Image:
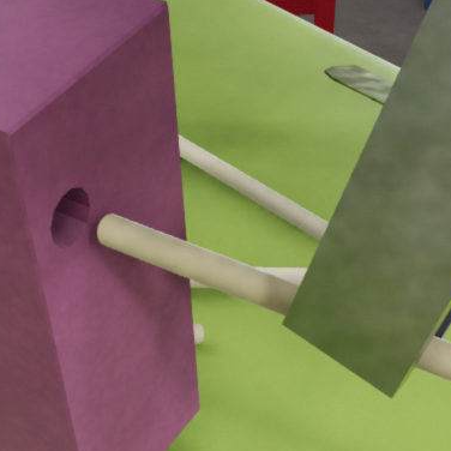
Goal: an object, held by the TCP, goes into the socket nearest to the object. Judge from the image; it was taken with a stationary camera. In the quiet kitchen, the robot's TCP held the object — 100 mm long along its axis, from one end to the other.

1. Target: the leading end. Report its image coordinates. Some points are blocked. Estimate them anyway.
(104, 227)

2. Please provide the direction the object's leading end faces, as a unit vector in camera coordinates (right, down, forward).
[-0.88, -0.38, 0.30]

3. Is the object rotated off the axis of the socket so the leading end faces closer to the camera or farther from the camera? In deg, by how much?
Closer, 1°

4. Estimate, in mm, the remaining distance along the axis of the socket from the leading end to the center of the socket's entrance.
2.9 mm

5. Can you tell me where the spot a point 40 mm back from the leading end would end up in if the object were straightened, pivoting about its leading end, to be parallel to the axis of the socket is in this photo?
(382, 338)

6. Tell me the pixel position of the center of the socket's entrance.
(70, 218)

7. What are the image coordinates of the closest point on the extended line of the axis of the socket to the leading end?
(89, 225)

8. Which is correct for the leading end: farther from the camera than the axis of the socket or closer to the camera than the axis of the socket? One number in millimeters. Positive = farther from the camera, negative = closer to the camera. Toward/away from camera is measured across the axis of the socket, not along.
3.6

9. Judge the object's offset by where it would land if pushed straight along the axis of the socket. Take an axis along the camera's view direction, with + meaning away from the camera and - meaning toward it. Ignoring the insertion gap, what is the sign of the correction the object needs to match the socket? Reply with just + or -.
-

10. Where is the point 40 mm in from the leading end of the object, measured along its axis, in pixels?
(385, 336)

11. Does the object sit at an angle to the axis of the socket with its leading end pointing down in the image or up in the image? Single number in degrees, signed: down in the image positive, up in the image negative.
0
